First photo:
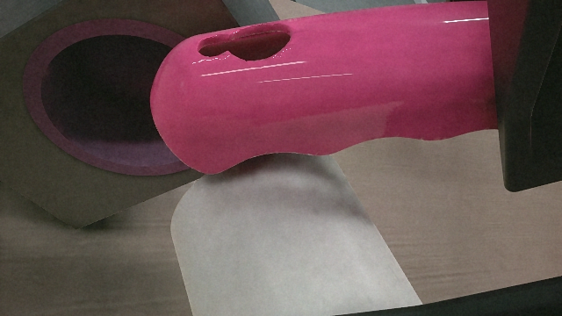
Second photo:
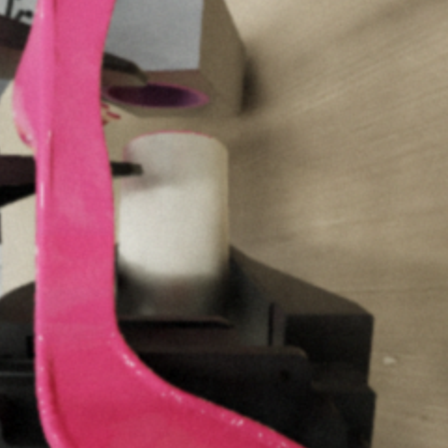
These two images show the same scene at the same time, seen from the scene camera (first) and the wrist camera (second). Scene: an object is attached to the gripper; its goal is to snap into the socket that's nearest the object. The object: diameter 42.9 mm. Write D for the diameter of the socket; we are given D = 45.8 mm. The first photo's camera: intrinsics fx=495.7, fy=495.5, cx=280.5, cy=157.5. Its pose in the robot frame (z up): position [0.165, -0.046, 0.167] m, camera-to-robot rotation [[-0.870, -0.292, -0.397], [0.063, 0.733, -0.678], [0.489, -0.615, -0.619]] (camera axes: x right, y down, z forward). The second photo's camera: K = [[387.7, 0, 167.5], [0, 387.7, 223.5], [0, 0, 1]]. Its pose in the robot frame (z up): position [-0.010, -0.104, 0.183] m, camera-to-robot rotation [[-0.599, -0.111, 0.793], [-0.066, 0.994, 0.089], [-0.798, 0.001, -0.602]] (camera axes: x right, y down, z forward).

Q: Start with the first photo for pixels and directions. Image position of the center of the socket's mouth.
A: (133, 108)
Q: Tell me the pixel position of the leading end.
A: (258, 205)
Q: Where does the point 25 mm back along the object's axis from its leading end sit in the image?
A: (297, 295)
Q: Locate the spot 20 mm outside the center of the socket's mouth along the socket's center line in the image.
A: (122, 164)
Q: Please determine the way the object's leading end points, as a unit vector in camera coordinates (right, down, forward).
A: [-0.35, -0.69, 0.63]
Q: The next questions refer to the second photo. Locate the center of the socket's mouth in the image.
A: (153, 96)
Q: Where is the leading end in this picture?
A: (174, 151)
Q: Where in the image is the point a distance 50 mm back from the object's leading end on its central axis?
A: (173, 272)
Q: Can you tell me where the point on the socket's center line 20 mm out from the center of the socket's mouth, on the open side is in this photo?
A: (150, 138)
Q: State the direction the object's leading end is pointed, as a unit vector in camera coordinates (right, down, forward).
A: [0.02, -0.98, 0.20]
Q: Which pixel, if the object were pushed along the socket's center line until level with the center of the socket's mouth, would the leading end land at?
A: (179, 81)
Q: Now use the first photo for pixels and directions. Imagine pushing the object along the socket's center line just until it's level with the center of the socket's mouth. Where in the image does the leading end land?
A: (255, 124)
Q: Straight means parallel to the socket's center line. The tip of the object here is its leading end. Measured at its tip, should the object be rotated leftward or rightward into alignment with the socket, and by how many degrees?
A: Rightward, 17°
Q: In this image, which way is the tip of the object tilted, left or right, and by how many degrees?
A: Left, 17 degrees
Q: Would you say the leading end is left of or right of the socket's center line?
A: Right
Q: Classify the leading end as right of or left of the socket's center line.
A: Right
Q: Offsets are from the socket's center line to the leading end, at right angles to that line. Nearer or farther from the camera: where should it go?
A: nearer
